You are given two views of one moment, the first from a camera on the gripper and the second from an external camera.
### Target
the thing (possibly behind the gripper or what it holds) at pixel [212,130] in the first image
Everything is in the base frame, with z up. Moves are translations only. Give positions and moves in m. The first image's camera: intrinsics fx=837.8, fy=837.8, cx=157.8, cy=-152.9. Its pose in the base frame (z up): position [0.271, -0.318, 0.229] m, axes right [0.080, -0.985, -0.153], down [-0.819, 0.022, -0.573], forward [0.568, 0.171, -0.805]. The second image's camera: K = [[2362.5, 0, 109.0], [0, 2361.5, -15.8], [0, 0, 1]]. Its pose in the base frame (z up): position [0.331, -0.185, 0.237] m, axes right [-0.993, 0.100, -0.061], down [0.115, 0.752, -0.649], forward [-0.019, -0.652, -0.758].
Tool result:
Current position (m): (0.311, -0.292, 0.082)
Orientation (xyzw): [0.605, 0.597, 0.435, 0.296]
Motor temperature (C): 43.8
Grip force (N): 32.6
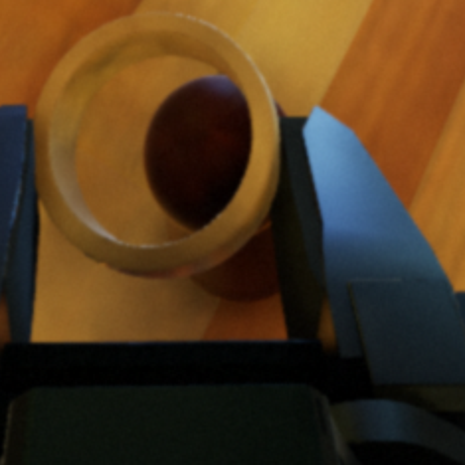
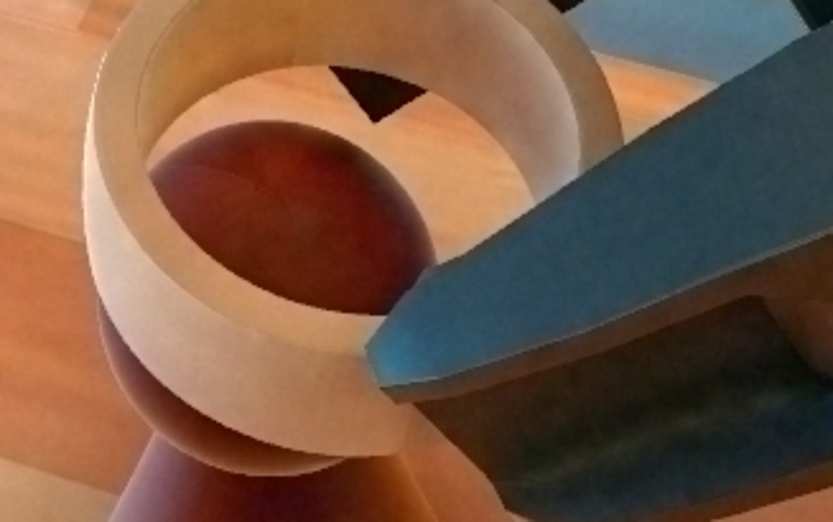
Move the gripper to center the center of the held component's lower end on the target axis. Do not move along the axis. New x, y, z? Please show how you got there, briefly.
Now at (0.311, -0.292, 0.082)
Move by (0.005, -0.008, 0.000)
x: 0.311 + 0.005 = 0.316
y: -0.292 - 0.008 = -0.300
z: 0.082 + 0.000 = 0.082
Final answer: (0.316, -0.300, 0.082)
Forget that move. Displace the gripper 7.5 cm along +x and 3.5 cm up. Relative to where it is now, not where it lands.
(0.075, 0.000, 0.035)
